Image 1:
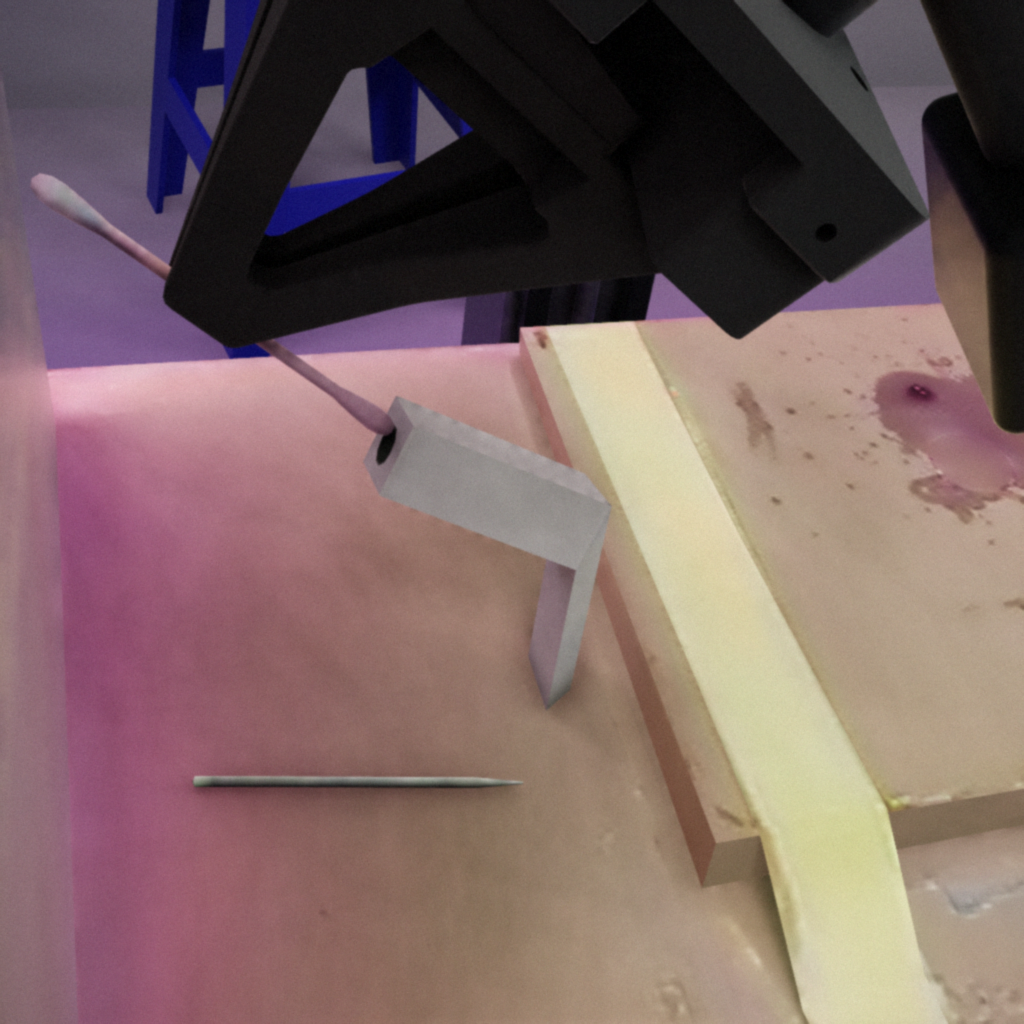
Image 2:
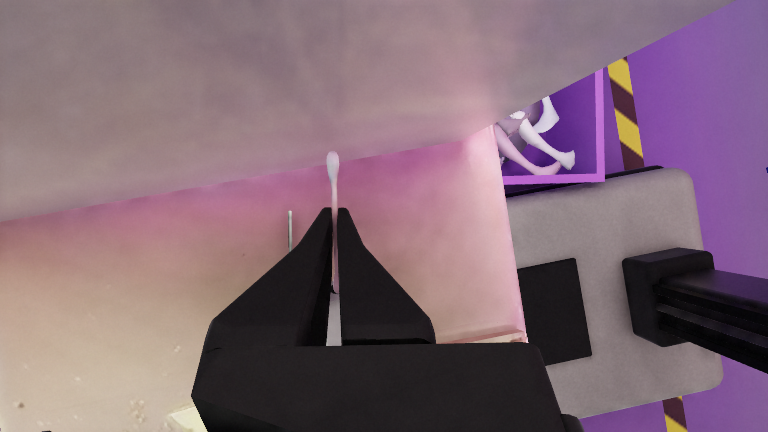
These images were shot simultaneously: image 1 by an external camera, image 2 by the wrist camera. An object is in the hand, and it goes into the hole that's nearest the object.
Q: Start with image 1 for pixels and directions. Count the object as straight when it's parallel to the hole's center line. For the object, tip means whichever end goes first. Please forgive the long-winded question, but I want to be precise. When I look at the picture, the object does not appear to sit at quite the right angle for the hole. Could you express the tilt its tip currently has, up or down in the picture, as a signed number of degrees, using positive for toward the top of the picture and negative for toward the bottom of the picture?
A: -12°
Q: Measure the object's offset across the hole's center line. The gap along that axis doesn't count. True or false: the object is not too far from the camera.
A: True
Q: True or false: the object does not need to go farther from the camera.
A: False
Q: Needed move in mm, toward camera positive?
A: -1.7 mm
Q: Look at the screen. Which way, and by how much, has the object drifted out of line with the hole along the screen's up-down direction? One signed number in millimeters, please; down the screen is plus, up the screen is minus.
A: -2.6 mm
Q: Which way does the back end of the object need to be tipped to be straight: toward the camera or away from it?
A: The back end needs to be tipped away from the camera.
